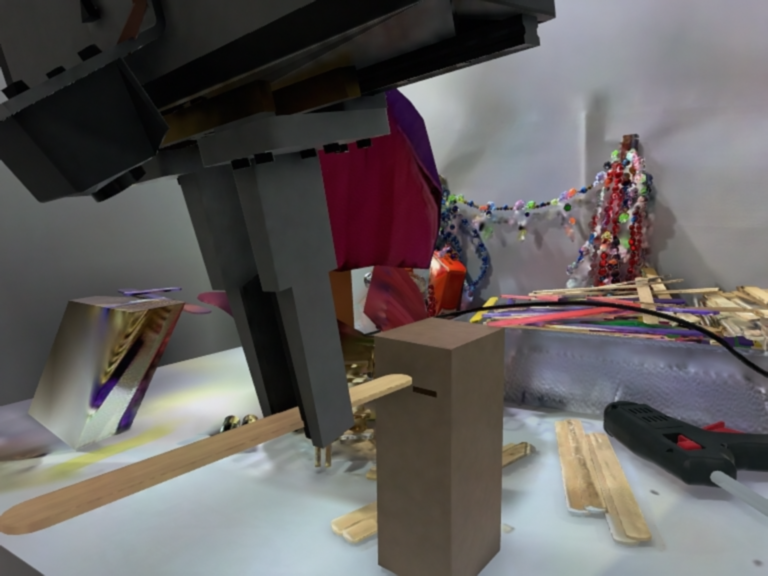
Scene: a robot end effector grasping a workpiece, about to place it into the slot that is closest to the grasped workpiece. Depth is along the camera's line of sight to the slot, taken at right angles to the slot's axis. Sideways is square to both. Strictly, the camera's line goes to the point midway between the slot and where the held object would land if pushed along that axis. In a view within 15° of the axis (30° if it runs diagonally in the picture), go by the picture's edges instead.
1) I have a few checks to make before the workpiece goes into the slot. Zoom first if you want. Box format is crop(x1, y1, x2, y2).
crop(320, 300, 460, 440)
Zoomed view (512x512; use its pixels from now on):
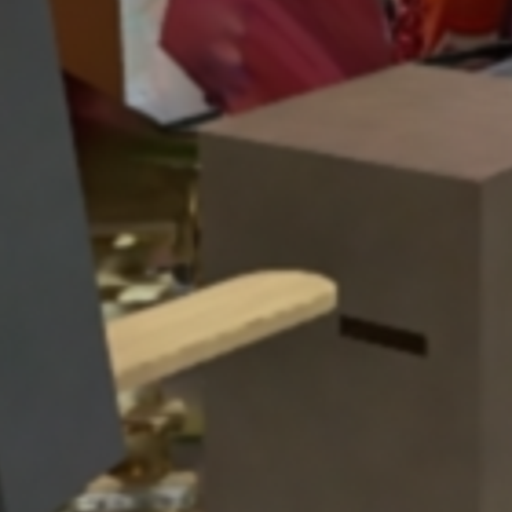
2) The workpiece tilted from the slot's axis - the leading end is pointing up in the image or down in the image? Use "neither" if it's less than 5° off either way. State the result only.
neither
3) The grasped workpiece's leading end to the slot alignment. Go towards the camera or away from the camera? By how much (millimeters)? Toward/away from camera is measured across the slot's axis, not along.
away, 7.8 mm
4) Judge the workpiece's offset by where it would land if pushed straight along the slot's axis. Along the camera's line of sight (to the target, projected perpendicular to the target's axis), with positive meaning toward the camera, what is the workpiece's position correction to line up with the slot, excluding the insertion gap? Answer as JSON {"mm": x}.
{"mm": -7.8}
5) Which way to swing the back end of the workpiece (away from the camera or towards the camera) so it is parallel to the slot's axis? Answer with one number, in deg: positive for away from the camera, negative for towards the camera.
1
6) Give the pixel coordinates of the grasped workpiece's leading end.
(314, 281)
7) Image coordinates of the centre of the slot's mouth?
(382, 335)
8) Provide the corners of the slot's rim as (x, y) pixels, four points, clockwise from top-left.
(338, 313), (426, 335), (426, 357), (339, 335)
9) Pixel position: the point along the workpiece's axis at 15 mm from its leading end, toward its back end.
(218, 316)
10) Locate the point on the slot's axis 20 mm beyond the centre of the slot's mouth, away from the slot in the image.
(267, 390)
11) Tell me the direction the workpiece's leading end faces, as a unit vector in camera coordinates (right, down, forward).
[0.63, -0.09, 0.77]
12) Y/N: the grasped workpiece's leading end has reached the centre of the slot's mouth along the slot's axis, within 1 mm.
no
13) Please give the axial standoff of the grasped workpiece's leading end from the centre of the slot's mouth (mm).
15.8 mm
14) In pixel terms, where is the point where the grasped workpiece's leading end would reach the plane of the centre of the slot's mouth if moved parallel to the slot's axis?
(403, 243)
